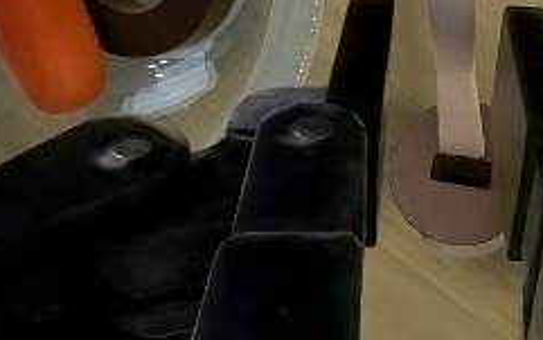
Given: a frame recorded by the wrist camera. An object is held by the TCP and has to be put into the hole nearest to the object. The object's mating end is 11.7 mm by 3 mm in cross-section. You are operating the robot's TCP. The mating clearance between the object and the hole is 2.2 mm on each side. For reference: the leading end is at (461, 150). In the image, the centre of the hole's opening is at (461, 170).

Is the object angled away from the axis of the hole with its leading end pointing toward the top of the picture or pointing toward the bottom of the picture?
Down
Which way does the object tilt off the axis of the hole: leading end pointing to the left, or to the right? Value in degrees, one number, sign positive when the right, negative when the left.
-1
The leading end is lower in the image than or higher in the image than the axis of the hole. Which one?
Higher
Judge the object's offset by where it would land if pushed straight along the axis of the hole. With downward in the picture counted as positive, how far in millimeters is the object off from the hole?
-4.5 mm
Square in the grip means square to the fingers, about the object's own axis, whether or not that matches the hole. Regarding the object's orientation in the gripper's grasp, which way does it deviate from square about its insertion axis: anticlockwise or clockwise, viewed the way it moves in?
Clockwise
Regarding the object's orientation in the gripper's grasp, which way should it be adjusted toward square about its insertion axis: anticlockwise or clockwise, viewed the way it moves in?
Anticlockwise
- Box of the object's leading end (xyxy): [440, 141, 483, 159]
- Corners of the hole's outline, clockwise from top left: (433, 152), (493, 162), (489, 190), (428, 179)
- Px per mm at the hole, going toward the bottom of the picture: 3.8
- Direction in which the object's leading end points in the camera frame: [0.07, 0.36, 0.93]
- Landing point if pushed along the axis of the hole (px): (462, 153)
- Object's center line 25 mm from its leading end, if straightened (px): (458, 129)
